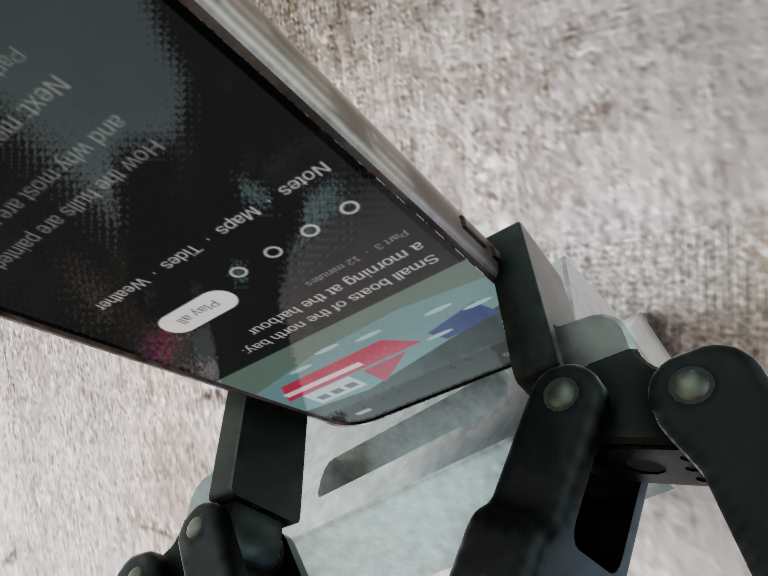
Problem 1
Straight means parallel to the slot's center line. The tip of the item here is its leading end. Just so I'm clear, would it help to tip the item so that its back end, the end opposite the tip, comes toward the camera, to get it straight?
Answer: No
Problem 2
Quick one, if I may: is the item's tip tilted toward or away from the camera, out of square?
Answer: Away
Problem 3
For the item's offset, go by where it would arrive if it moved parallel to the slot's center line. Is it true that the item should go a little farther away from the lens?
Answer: Yes
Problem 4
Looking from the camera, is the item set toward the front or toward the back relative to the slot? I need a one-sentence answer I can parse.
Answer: It is set toward the front.
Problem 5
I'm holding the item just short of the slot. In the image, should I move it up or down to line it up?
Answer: down
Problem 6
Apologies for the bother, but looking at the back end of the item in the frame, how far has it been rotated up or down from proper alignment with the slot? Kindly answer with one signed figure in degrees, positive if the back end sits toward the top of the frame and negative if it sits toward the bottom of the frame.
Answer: -9°
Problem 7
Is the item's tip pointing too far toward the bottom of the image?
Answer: No
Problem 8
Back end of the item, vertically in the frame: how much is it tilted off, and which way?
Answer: 9°, down
